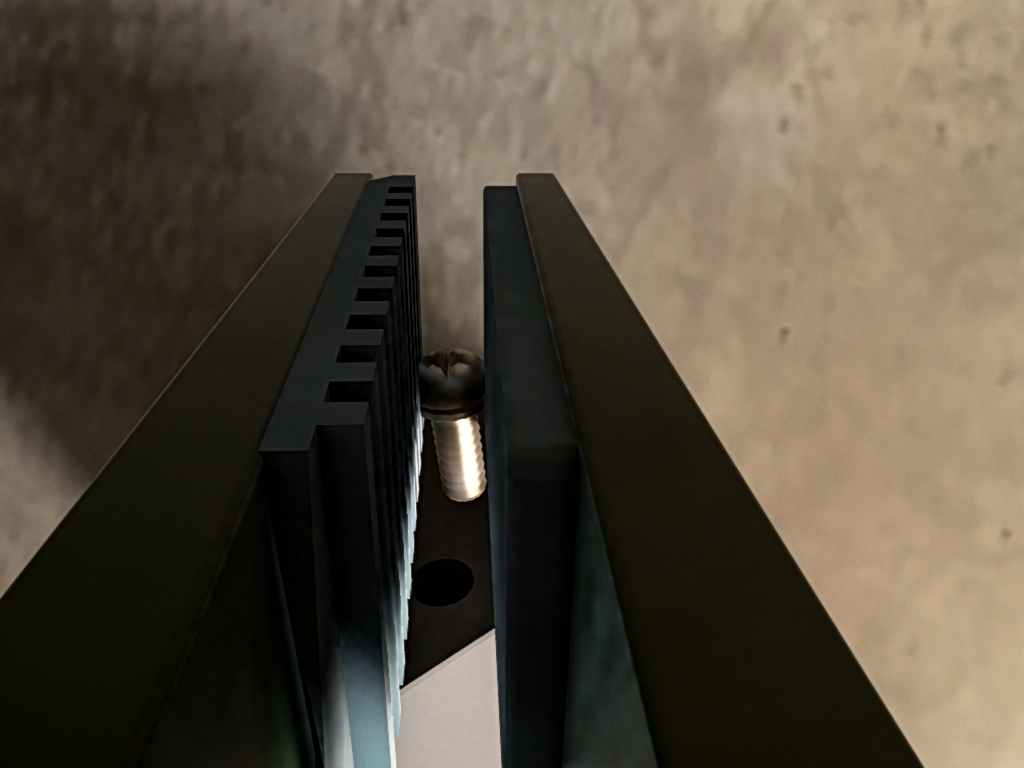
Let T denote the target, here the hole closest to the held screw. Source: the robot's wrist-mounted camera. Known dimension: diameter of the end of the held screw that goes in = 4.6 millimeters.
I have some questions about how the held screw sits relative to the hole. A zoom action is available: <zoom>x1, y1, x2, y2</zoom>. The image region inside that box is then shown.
<zoom>260, 220, 710, 670</zoom>
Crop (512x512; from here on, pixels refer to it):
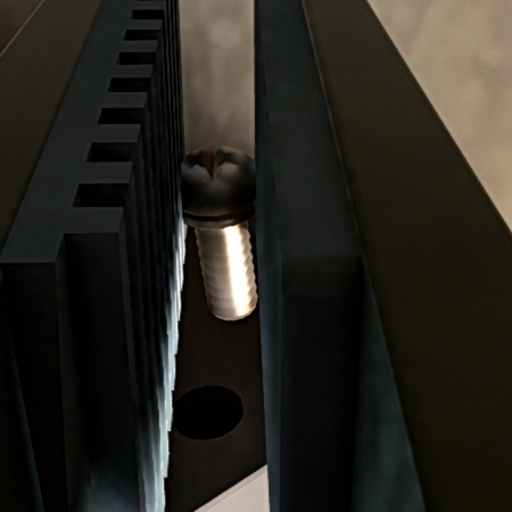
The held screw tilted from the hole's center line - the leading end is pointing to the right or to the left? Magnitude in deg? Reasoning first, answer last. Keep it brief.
Leading end at (233, 304)
10 mm back along its center line: (220, 219)
If it were straight, that would be at (220, 214)
The difference has a component of 1.4 px to the left
At about 11.63 px/mm, that's 1.4 / 11.63 = 0.1 mm
Its tail end leans asin(0.1 / 10) = 1° that way, so its leading end points to the right
So: Right, 1°
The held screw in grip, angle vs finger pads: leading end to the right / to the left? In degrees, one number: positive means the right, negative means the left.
6
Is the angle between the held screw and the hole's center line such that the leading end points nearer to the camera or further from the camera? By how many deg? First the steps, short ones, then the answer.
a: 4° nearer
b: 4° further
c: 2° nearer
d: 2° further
Leading end at (233, 304)
10 mm back along its center line: (220, 219)
If it were straight, that would be at (220, 214)
The difference has a component of 4.6 px nearer to the camera
At about 6.51 px/mm, that's 4.6 / 6.51 = 0.7 mm
Its tail end leans asin(0.7 / 10) = 4° that way, so its leading end points further from the camera
So: b
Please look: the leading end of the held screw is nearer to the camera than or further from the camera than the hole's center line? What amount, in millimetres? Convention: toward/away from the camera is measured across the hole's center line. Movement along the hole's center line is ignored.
Further, 0.2 mm
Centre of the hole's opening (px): (207, 411)
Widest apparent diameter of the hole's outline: 74 px
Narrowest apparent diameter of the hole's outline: 53 px
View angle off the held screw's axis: 47°
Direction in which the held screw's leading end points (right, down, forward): [0.08, 0.80, 0.60]
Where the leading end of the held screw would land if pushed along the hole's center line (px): (246, 403)
